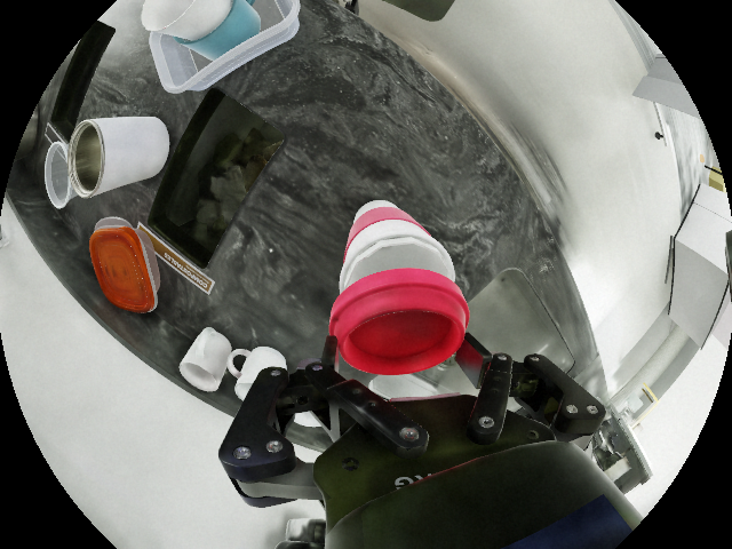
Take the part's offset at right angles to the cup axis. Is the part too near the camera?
No
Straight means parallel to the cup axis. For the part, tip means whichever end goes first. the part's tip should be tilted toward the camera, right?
no
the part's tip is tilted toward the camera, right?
yes
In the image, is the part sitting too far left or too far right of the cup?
Left
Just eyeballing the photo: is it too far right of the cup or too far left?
It's too far left.
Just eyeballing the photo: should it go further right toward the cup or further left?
It should go further right.
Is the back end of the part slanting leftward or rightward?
It slants leftward.
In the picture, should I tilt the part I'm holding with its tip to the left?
Yes
